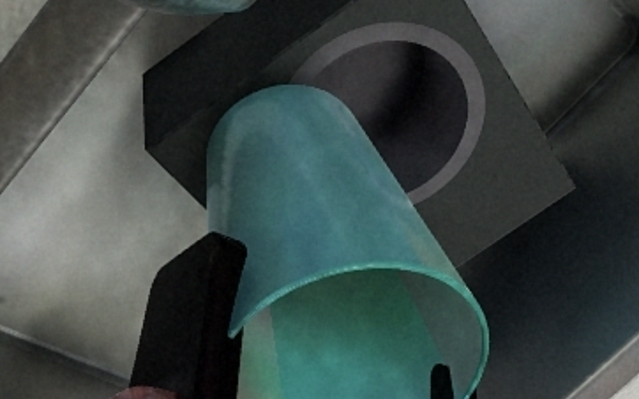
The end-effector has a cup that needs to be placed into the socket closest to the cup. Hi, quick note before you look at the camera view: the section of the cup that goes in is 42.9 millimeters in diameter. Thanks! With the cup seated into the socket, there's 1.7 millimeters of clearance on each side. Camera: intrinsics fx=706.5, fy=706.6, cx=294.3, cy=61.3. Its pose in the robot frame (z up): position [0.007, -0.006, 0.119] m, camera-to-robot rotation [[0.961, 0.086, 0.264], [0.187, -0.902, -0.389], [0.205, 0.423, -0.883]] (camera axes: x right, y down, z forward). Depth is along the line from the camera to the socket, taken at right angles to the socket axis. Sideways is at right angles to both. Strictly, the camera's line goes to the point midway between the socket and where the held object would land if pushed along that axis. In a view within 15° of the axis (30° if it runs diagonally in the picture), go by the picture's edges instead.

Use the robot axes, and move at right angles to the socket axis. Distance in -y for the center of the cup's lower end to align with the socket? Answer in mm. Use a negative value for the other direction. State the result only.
-8.8
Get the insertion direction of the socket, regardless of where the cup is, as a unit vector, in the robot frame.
[0.00, 0.00, -1.00]
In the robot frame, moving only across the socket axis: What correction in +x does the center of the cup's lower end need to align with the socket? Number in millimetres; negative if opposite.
23.6
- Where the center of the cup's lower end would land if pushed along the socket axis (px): (284, 150)
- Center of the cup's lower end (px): (284, 151)
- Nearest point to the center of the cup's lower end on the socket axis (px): (382, 126)
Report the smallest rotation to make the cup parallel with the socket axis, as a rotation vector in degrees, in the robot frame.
[-1, 1, 0]
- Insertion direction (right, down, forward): [-0.21, -0.42, 0.88]
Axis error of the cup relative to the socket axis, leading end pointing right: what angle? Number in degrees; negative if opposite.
1
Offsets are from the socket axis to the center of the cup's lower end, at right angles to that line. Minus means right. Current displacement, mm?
24.5 mm
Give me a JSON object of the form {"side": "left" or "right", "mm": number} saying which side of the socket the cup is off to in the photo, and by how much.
{"side": "left", "mm": 24.5}
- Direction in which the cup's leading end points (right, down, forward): [-0.19, -0.44, 0.88]
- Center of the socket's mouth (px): (382, 125)
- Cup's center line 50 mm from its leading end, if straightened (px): (337, 299)
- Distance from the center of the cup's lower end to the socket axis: 25.2 mm
